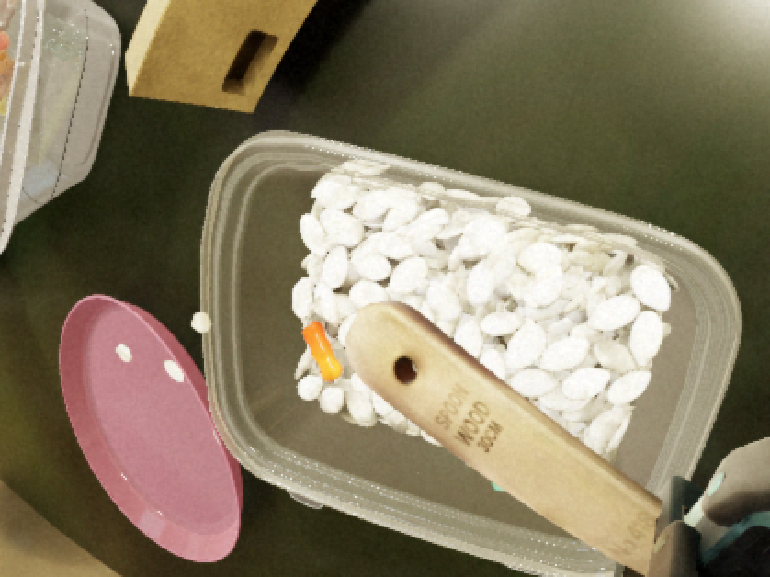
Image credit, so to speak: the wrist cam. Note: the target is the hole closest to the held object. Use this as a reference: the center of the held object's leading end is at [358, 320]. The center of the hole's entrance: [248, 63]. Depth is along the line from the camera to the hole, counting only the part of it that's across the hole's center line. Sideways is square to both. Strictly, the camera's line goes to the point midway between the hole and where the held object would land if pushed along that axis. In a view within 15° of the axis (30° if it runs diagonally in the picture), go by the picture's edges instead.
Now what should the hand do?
Swing the held object's back end 15 degrees left, pivoting on its leading end. Roll it 9 degrees counterclockwise, as seen from its back end. Shift the held object 6.4 mm right and 1.8 mm farther from the camera. Then push it straight in.
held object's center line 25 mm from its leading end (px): [426, 378]
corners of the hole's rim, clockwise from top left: [250, 28], [280, 37], [248, 96], [218, 91]
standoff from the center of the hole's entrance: 125.3 mm
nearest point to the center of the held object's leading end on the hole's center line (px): [379, 309]
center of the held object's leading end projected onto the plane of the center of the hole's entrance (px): [232, 68]
